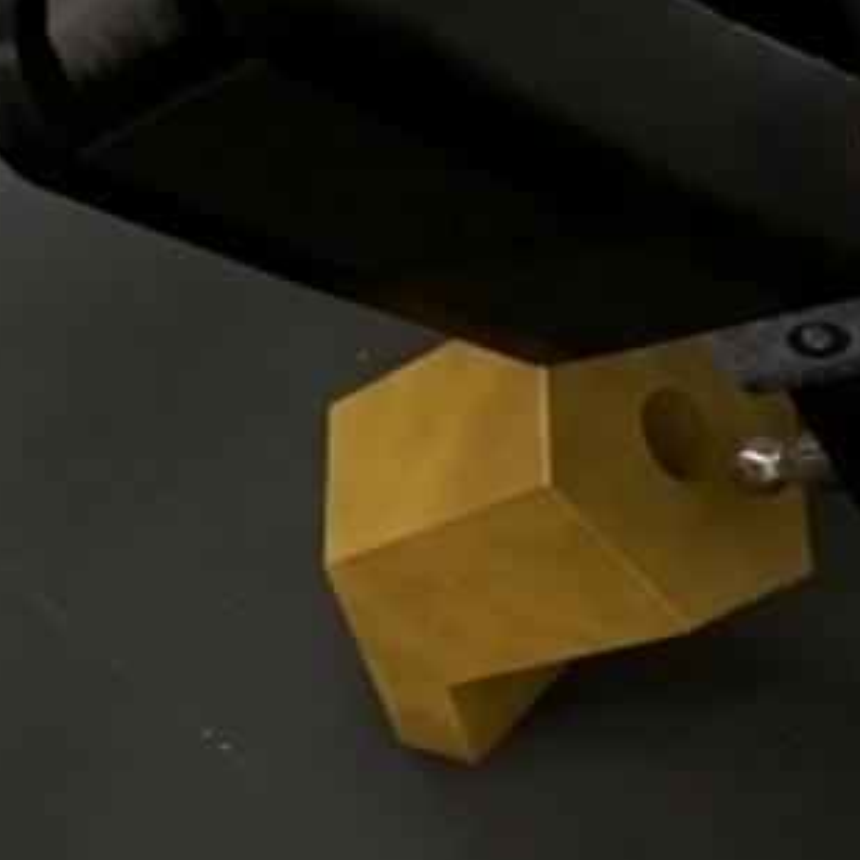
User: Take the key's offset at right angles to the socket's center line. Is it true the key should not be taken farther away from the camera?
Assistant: Yes
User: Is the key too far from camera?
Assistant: Yes
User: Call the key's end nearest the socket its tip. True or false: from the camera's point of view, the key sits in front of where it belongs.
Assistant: False
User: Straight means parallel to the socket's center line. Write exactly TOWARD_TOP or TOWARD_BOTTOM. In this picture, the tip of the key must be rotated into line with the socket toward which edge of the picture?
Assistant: TOWARD_BOTTOM
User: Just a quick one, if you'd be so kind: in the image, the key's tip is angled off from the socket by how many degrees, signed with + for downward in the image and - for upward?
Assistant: -12°
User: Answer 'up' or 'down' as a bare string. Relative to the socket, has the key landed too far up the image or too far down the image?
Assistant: down
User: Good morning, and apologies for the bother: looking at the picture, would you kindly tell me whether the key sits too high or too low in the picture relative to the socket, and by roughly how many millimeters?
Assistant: Too low, by 5.5 mm
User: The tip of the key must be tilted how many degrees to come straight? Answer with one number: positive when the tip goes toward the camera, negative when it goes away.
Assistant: -7°
